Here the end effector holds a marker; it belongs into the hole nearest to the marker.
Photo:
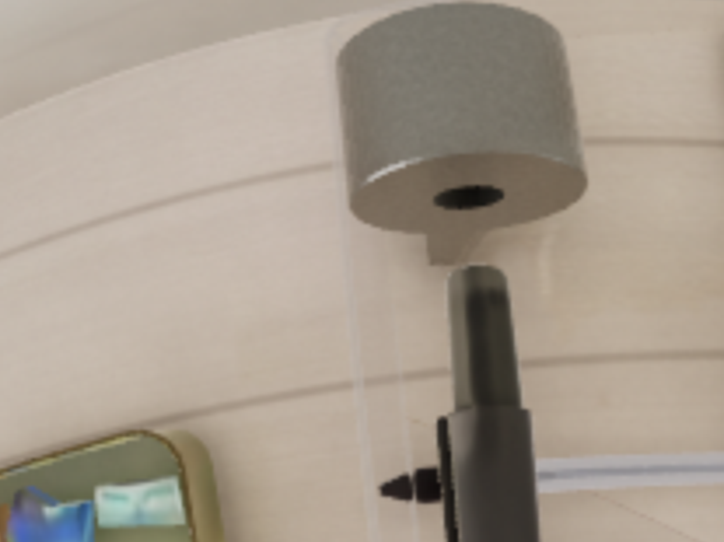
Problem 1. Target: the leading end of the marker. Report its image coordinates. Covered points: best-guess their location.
(475, 270)
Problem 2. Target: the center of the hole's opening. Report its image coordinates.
(468, 197)
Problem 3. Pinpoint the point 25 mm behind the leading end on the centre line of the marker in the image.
(485, 381)
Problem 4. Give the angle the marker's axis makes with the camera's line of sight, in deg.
68
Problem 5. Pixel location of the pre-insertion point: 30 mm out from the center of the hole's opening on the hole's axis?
(484, 334)
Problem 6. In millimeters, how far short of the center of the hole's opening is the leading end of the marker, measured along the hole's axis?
14.3 mm
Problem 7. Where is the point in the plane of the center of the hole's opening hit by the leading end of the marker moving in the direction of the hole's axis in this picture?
(467, 209)
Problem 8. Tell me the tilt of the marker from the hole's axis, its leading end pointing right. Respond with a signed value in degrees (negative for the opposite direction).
1
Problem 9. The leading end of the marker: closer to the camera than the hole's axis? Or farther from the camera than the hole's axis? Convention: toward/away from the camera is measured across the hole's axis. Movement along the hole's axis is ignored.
farther
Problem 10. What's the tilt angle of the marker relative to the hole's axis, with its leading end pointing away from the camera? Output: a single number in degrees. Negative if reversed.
6
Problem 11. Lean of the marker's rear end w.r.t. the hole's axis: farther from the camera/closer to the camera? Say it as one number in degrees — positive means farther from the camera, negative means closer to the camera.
-6
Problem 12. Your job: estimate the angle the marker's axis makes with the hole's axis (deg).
6
